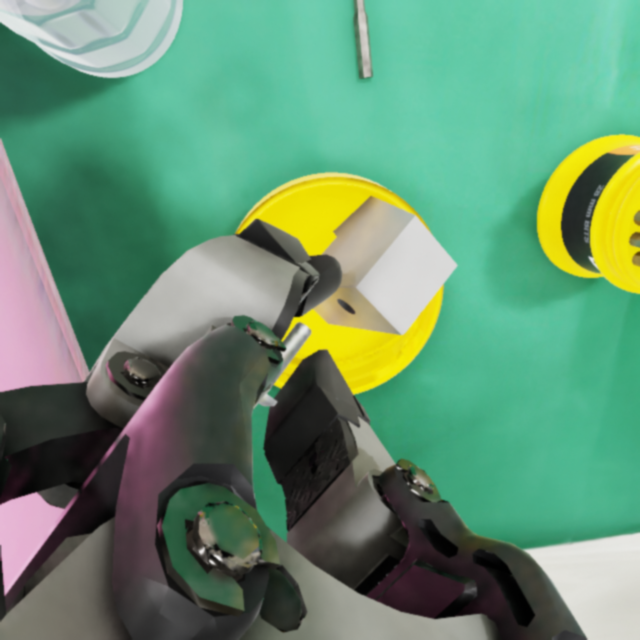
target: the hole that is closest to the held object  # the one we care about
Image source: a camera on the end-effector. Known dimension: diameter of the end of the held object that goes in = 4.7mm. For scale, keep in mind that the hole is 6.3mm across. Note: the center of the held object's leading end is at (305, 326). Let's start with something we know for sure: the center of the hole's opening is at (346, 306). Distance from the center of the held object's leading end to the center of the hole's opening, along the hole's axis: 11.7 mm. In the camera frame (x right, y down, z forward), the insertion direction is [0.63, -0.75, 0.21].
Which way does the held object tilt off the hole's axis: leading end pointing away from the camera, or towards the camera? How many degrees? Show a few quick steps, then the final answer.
If it were straight, the held object would be seen about 79° from end-on
It's seen about 81° from end-on
Its back end leans 81 - 79 = 2° away from the camera, so its leading end points towards the camera
Final answer: towards, 2°
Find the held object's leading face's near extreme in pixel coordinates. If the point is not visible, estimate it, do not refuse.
(306, 325)
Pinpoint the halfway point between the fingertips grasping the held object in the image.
(272, 354)
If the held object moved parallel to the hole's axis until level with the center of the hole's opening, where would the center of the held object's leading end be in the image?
(333, 293)
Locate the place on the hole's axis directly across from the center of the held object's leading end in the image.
(319, 339)
